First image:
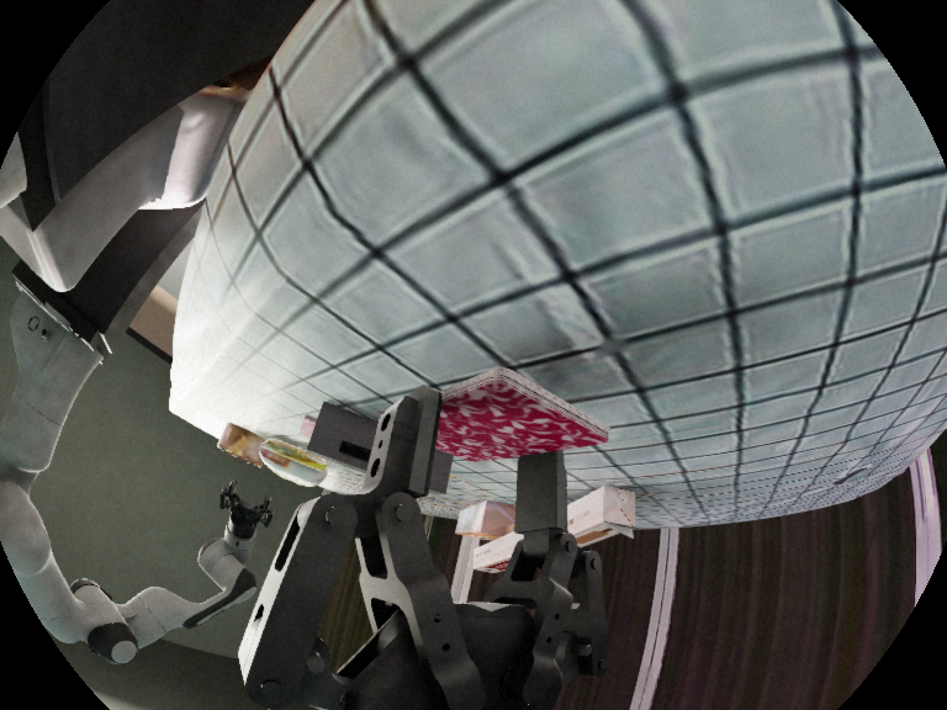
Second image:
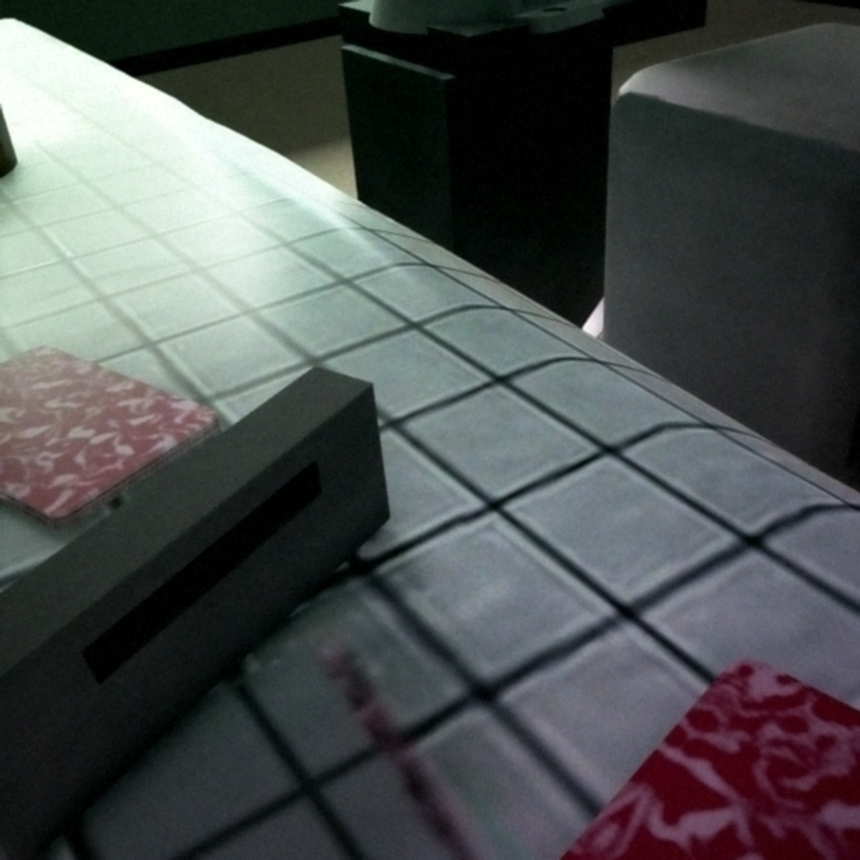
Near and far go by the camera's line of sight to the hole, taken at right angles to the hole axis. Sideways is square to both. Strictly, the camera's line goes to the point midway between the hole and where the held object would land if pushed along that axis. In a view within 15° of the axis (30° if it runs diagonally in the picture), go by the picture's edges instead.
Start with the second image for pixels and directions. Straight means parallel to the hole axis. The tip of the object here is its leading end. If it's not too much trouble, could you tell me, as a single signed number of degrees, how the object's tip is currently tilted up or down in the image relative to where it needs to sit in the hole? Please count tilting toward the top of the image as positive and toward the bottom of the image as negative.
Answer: +7°
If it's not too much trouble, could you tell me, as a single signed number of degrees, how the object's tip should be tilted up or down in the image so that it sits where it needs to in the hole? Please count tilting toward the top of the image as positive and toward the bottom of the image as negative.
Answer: -7°
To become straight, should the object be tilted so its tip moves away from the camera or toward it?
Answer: It should be tilted so its tip moves toward the camera.
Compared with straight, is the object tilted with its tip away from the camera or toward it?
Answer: It's tilted with its tip away from the camera.
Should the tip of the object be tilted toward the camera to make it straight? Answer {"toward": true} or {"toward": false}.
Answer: {"toward": true}
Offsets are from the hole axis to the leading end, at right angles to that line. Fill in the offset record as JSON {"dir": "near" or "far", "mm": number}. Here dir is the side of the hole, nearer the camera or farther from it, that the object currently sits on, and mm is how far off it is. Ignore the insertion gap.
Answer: {"dir": "near", "mm": 2.5}
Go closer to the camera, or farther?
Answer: Farther.
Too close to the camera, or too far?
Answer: Too close.
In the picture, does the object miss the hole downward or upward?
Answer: It misses downward in the picture.
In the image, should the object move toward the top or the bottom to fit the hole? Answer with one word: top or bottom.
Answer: top
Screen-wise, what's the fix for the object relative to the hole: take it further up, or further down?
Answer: Take it further up on the screen.
